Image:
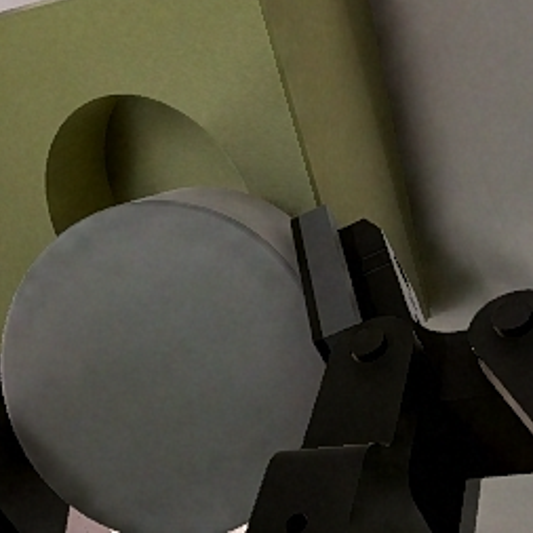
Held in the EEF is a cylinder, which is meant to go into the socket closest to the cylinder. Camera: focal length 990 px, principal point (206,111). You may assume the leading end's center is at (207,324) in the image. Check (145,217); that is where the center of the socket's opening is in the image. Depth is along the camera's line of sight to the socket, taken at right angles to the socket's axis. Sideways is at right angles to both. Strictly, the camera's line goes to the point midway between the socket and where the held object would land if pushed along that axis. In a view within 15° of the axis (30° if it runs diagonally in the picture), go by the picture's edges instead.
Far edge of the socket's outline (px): (79,276)
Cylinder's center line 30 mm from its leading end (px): (169,361)
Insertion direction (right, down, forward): [0.51, -0.30, 0.80]
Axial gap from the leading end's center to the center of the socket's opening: 13.0 mm
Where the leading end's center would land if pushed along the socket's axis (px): (239,294)
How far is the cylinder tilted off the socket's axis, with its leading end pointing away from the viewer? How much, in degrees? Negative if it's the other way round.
+27.4
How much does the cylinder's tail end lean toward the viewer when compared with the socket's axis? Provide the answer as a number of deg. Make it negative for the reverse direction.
+27.4
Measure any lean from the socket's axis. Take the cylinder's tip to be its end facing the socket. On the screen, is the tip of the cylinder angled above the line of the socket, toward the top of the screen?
No
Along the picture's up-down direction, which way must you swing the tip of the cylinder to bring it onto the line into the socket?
Upward
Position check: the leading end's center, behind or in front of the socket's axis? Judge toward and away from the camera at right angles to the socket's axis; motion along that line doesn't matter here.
In front
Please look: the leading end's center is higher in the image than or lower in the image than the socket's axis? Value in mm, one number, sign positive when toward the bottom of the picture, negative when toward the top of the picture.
+24.6
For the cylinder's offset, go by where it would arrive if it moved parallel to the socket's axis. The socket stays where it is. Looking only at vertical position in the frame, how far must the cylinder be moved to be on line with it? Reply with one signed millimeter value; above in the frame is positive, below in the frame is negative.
+24.6 mm
